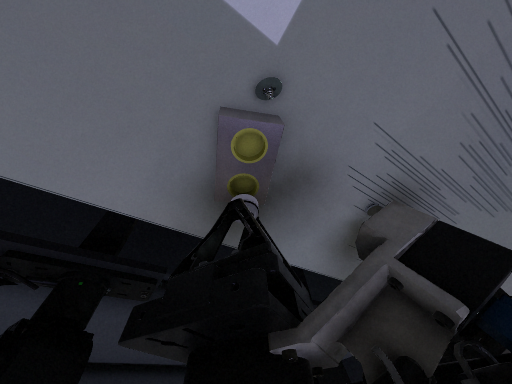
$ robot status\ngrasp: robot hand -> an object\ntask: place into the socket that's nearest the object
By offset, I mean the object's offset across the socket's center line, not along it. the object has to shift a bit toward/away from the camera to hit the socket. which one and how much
toward, 6 mm

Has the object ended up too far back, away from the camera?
Yes
